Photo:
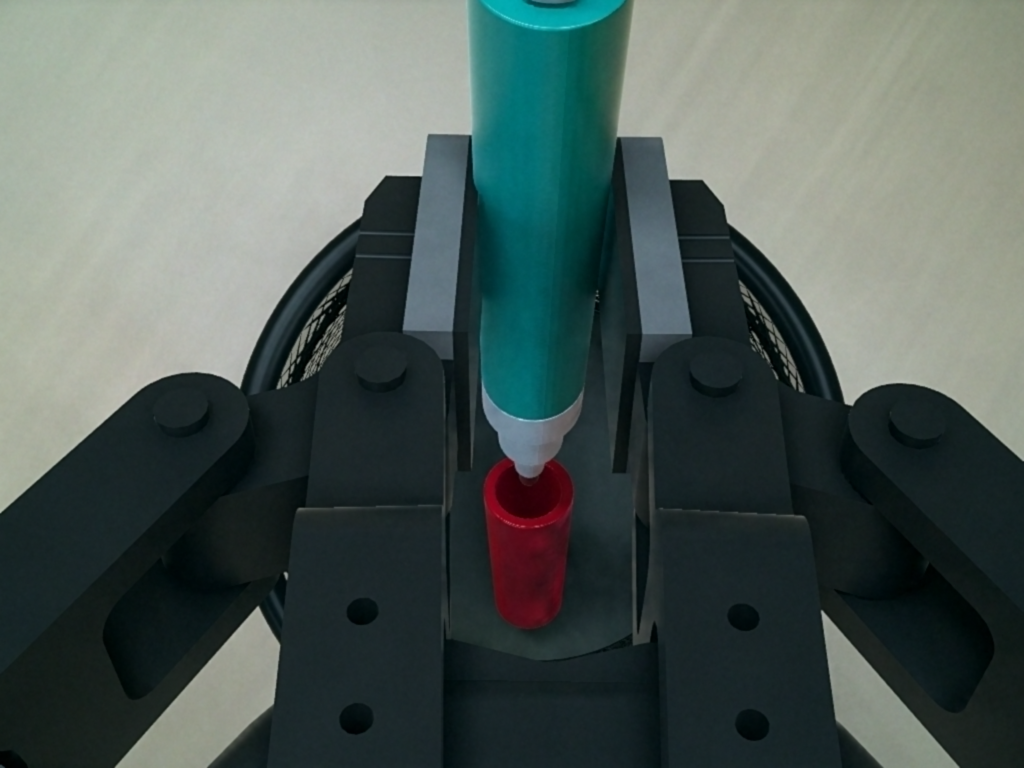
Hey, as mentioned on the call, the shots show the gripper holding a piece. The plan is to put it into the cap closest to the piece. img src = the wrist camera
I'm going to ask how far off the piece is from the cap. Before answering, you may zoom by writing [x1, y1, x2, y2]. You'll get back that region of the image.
[400, 320, 640, 560]
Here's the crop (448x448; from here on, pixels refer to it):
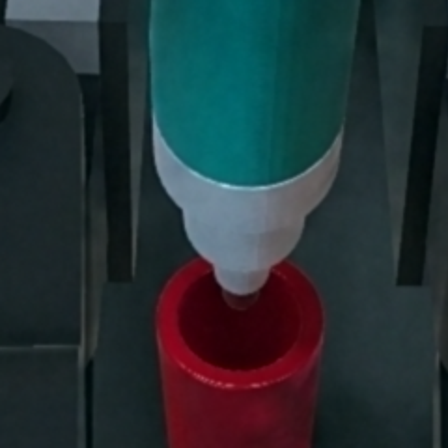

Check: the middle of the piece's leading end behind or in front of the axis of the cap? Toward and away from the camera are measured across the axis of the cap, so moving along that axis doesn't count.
behind

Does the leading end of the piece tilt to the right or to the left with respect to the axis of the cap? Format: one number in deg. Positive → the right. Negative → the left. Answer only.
-1

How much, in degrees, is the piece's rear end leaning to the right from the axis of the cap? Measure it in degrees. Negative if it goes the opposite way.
1

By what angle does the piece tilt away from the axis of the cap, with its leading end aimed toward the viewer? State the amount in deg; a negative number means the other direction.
-12

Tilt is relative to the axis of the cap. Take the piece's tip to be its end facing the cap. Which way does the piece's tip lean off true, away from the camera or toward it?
Away

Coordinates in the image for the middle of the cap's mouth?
[240, 316]

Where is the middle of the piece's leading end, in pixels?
[240, 297]

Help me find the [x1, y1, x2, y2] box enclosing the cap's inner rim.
[178, 264, 302, 369]

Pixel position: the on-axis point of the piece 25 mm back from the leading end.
[245, 194]

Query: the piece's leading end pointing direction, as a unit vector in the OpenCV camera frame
[0.00, 0.44, 0.90]

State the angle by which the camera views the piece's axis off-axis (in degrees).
22

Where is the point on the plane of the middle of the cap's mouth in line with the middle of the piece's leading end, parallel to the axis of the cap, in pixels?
[240, 307]
